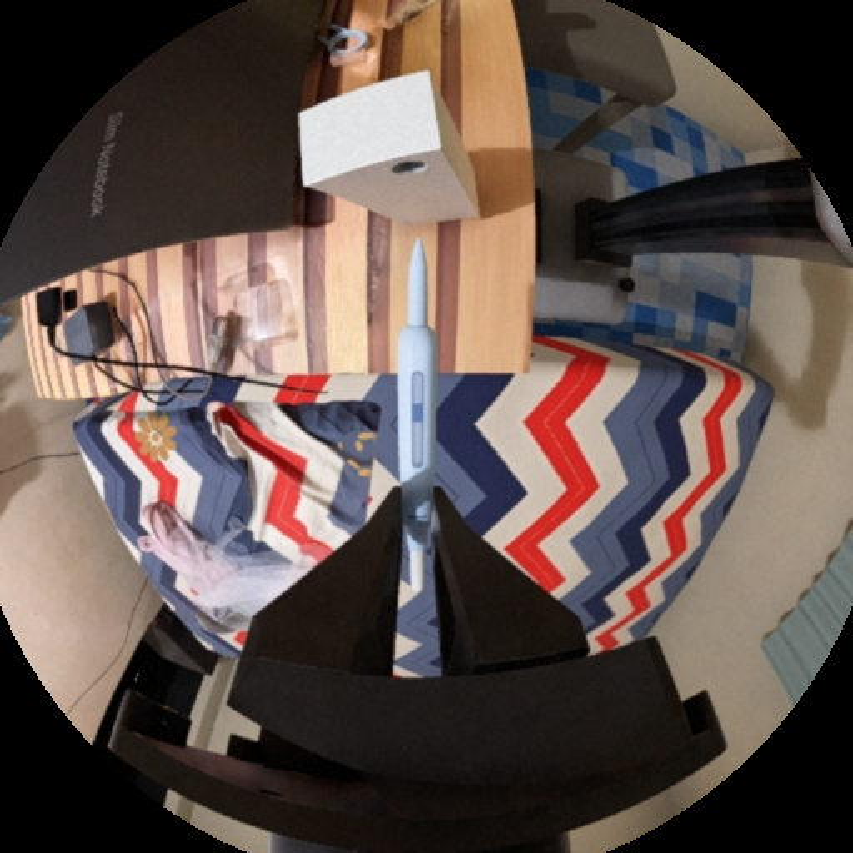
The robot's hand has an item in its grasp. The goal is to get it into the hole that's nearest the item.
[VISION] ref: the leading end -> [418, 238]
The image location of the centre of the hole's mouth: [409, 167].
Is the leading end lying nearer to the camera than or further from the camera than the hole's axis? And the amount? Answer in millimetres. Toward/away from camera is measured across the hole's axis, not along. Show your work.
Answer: Leading end at [418, 238], hole at [409, 167]
Gap along the axis ≈ 24.0 mm
Pushed straight in, it lands at [410, 167]
Its miss has a component of 0.3 px nearer to the camera
Scale that way ≈ 1.12 px/mm
Offset = 0.3 / 1.12 = 0.3 mm
Answer: Nearer, 0.3 mm

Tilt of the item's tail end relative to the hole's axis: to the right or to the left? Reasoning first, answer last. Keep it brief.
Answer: Leading end at [418, 238]
50 mm back along its center line: [417, 398]
If it were straight, that would be at [436, 394]
The difference has a component of 18.7 px to the left
At about 3.11 px/mm, that's 18.7 / 3.11 = 6.0 mm
Its tail end leans asin(6.0 / 50) = 7° that way, so its leading end points to the right
Answer: Left

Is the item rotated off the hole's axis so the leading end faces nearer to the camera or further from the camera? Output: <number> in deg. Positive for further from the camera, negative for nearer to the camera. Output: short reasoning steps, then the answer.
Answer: If it were straight, the item would be seen about 81° from end-on
It's seen about 76° from end-on
Its tail end leans 81 - 76 = 5° nearer to the camera, so its leading end points further from the camera
Answer: 5

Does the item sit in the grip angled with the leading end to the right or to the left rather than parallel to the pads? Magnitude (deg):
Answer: 0°
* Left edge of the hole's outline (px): [391, 170]
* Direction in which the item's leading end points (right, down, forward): [0.01, -0.94, -0.34]
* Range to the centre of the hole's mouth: 10.7 cm
